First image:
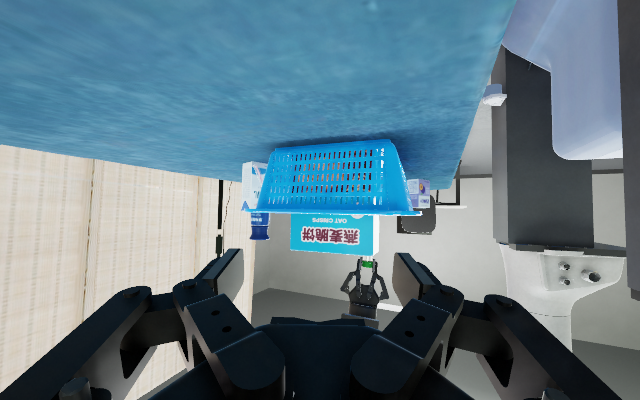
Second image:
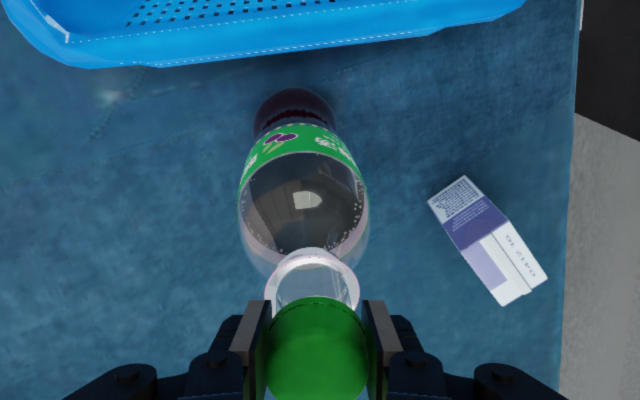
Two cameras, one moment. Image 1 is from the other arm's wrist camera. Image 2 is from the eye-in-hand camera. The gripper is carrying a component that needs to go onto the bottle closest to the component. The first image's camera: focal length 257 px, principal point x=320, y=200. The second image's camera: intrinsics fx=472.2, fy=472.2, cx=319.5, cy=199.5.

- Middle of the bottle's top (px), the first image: x=367, y=260
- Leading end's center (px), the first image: x=367, y=261
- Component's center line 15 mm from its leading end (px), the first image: x=367, y=266
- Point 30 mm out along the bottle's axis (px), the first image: x=367, y=271
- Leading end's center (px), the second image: x=316, y=338
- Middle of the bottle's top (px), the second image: x=315, y=328
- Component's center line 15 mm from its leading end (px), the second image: x=316, y=371
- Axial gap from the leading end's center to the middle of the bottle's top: 2 mm
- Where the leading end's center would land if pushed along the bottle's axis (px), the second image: x=315, y=334
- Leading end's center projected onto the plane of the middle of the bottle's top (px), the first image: x=367, y=260
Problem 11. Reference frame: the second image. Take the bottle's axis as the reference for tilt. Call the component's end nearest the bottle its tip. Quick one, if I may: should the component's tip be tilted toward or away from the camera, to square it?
Toward
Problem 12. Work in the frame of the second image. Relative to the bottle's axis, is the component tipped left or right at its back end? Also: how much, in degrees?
Left, 3°
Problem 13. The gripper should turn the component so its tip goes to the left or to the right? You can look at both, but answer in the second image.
So the tip goes to the left.
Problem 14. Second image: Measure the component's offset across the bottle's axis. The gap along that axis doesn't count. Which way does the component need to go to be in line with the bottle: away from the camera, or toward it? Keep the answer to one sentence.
It needs to go toward the camera.
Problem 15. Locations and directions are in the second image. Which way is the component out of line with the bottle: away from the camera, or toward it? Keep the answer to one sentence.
It is out of line away from the camera.
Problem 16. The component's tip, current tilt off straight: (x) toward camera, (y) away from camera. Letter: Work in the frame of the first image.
y
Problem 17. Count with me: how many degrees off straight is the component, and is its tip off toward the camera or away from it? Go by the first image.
5 degrees, away from the camera.
